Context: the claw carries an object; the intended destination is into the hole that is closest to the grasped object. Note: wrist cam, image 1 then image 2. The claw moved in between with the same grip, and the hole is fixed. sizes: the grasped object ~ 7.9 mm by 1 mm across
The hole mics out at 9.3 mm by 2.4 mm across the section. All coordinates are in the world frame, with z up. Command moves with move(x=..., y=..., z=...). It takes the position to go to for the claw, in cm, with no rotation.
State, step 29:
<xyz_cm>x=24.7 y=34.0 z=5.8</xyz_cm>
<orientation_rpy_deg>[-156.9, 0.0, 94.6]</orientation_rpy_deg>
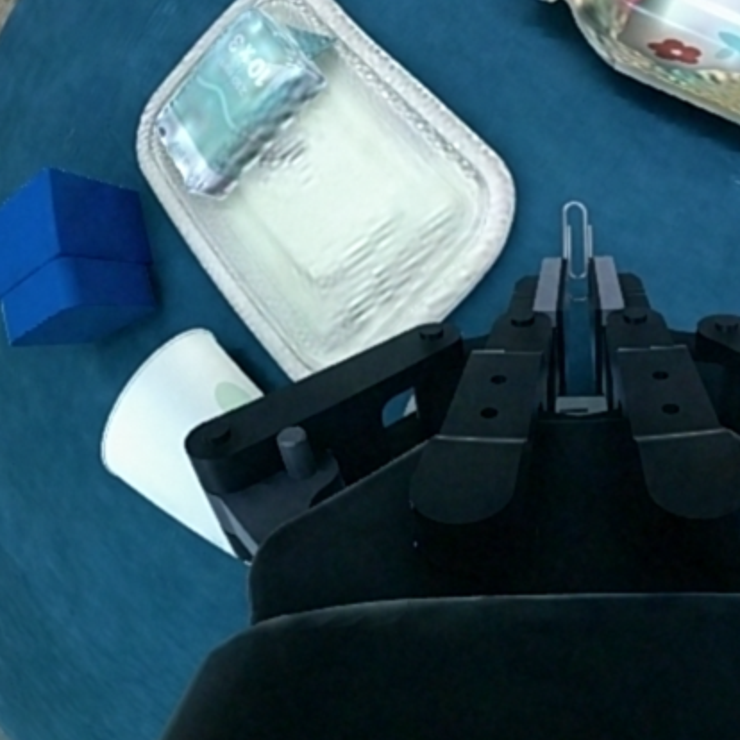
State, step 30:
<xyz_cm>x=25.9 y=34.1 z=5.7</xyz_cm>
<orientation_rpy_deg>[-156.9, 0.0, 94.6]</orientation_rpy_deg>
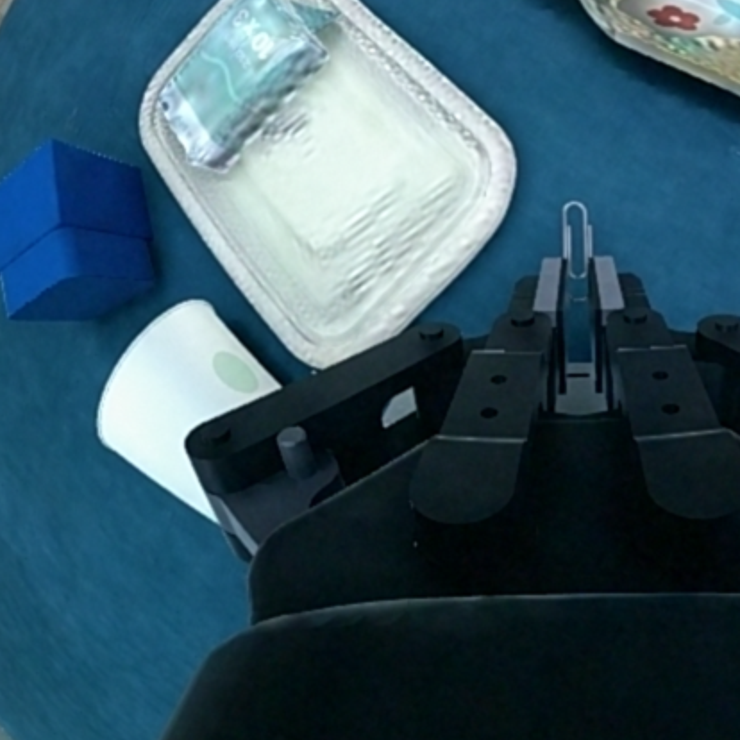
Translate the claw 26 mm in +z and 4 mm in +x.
move(x=26.3, y=34.1, z=8.3)

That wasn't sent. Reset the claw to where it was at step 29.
move(x=24.7, y=34.0, z=5.8)
